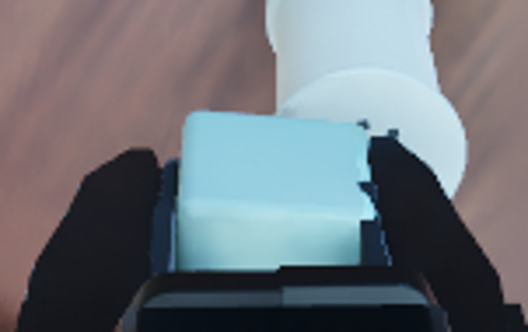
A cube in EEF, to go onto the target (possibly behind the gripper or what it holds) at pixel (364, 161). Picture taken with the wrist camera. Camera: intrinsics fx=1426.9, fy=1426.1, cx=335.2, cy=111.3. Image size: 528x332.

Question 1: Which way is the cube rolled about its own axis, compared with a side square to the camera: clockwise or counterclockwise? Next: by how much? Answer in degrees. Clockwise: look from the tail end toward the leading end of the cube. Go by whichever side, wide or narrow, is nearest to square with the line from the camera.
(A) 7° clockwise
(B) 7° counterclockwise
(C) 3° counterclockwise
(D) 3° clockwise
A
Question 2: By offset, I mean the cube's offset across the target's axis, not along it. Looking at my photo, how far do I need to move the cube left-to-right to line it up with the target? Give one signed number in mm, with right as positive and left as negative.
+14 mm
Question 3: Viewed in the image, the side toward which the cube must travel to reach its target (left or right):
Right
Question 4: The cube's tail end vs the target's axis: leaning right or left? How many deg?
1° right
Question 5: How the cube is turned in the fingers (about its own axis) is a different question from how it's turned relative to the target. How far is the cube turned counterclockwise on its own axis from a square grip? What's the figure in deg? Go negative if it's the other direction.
-5
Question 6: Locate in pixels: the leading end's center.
[268, 188]
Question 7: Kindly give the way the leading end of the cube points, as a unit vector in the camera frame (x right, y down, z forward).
[-0.06, -0.49, 0.87]
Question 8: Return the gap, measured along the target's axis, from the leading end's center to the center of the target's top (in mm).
7
